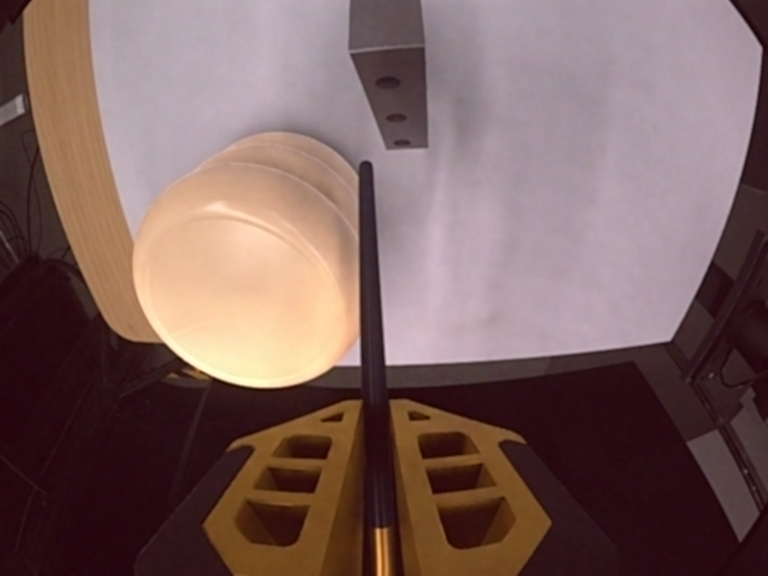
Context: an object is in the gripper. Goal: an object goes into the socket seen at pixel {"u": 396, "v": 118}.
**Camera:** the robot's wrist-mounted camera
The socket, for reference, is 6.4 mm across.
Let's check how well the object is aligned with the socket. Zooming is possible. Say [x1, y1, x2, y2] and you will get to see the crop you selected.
[300, 80, 460, 240]
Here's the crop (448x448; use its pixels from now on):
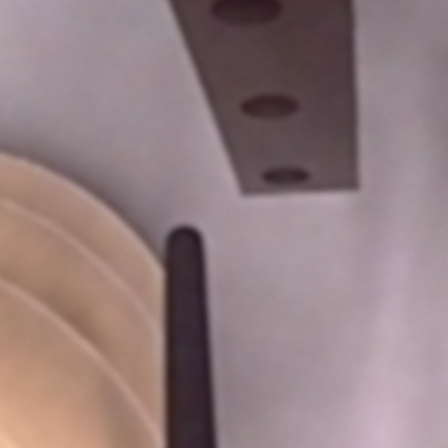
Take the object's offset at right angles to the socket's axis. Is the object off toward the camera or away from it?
away
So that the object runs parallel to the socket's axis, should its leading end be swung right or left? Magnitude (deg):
1° right
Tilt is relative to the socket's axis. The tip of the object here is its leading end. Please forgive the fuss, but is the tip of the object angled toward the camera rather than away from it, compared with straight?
No
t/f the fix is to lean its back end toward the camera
false
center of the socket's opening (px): (269, 107)
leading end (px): (184, 227)
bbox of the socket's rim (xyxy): [240, 94, 299, 119]
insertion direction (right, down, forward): [-0.02, -1.00, -0.04]
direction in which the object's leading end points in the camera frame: [-0.04, -0.99, 0.11]
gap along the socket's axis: 13.4 mm
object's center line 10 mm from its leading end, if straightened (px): (185, 316)
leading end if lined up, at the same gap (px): (273, 219)
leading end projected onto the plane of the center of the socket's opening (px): (182, 116)
